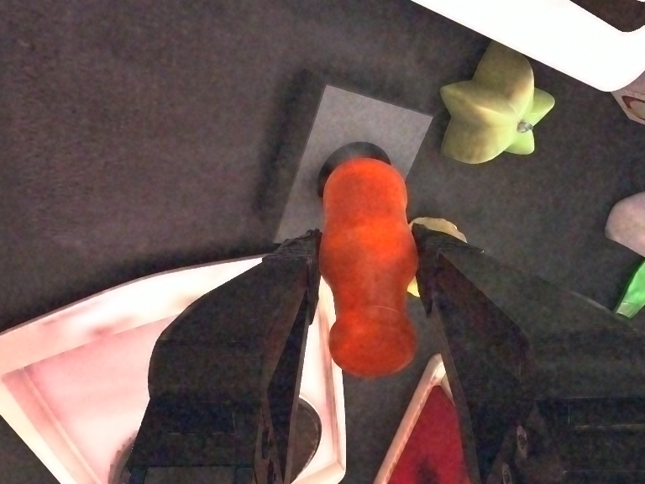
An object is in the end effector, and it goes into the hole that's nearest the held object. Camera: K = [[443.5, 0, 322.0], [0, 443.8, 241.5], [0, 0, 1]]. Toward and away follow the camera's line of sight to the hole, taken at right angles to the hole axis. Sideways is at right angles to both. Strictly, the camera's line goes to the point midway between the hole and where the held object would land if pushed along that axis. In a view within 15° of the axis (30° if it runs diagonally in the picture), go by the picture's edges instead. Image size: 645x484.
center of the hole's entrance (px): (355,179)
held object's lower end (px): (364,191)
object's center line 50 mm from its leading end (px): (370,283)
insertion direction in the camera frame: [-0.36, -0.52, 0.77]
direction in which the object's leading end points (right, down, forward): [0.04, -0.61, 0.79]
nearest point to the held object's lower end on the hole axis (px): (365,190)
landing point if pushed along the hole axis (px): (354,181)
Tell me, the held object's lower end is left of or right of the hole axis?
left
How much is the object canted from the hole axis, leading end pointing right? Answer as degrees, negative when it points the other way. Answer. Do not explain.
+20
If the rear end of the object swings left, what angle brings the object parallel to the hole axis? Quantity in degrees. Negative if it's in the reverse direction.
-20
